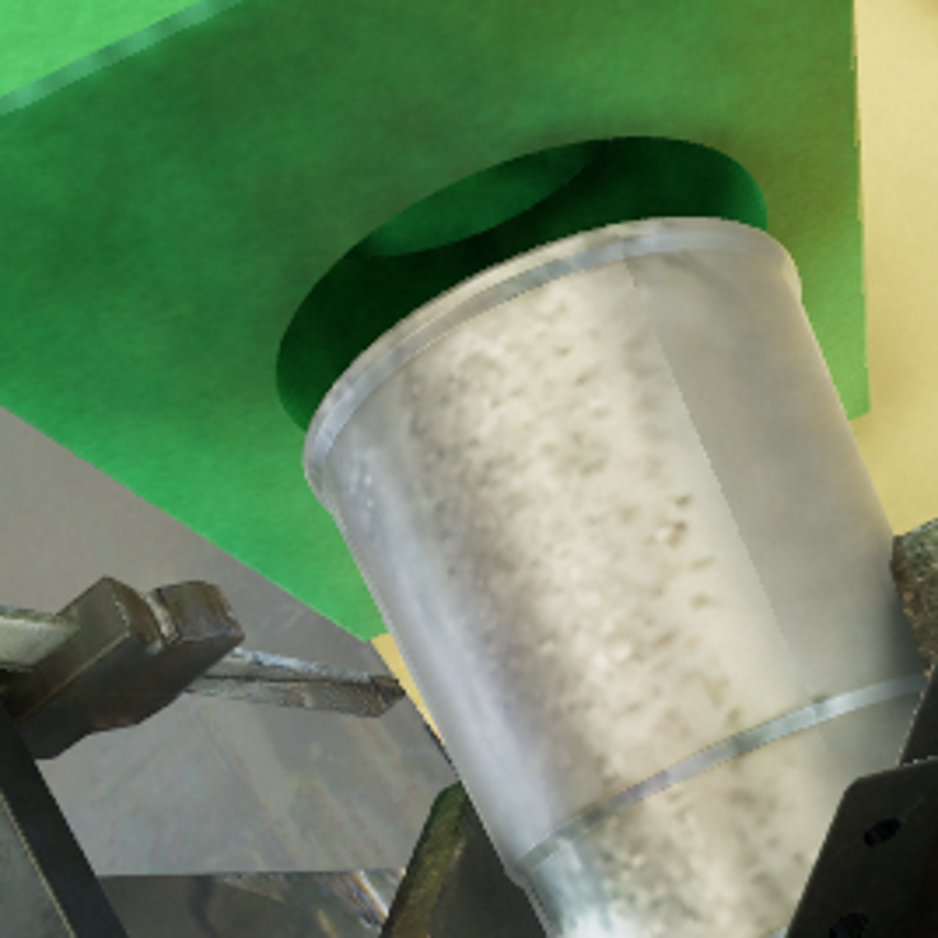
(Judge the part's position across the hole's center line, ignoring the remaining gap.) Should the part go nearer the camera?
No

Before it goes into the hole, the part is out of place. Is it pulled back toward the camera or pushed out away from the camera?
Pulled back

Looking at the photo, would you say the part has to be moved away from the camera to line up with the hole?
Yes
